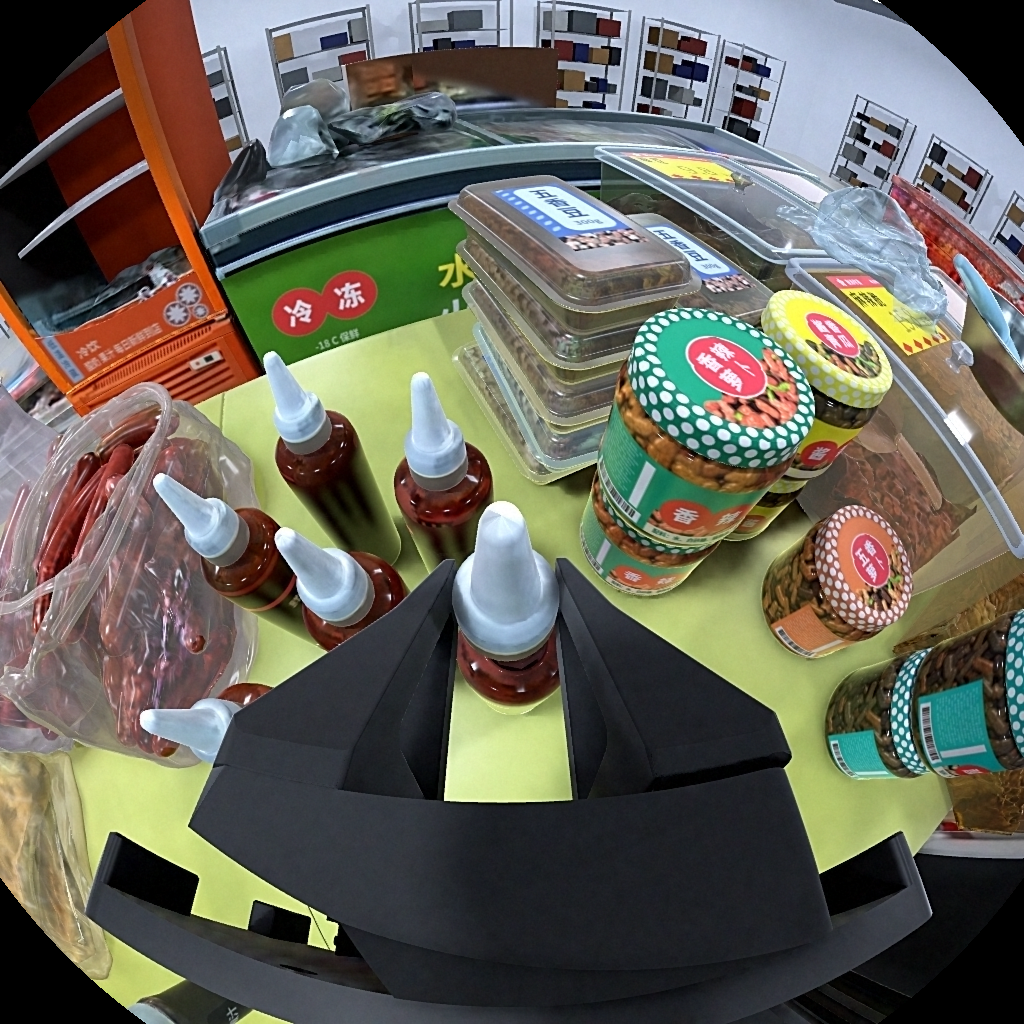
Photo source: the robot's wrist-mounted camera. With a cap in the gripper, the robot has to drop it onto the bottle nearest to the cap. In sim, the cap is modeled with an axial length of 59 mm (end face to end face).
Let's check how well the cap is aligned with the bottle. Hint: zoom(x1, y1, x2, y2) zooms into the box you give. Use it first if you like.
zoom(400, 470, 660, 730)
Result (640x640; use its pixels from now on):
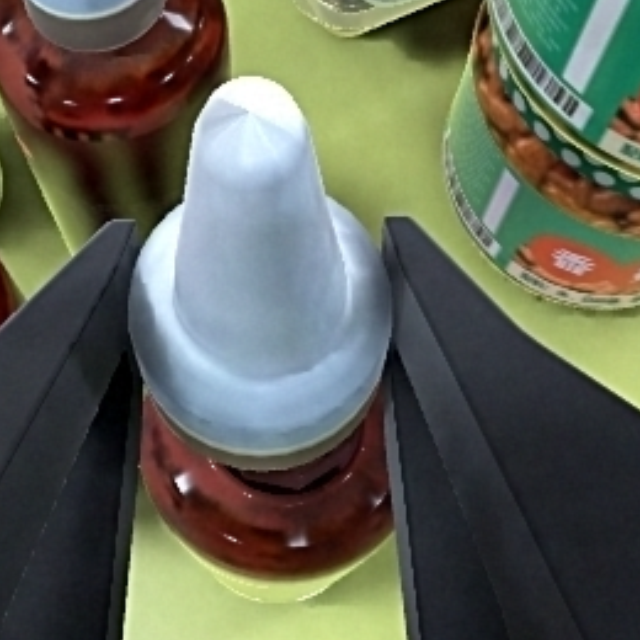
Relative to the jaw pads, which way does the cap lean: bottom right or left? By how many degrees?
left, 0.5°
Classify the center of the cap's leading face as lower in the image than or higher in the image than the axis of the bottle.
lower
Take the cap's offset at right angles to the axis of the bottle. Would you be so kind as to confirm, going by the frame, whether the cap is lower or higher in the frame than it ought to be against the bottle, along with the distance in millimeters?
Lower, 1.7 mm
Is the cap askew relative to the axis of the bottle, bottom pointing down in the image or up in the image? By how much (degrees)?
down, 0.4°
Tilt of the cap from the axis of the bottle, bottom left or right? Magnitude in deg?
right, 0.1°
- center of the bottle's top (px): [286, 395]
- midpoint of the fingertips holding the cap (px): [261, 262]
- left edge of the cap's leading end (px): [143, 353]
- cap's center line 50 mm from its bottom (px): [256, 172]
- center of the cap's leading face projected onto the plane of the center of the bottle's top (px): [264, 406]
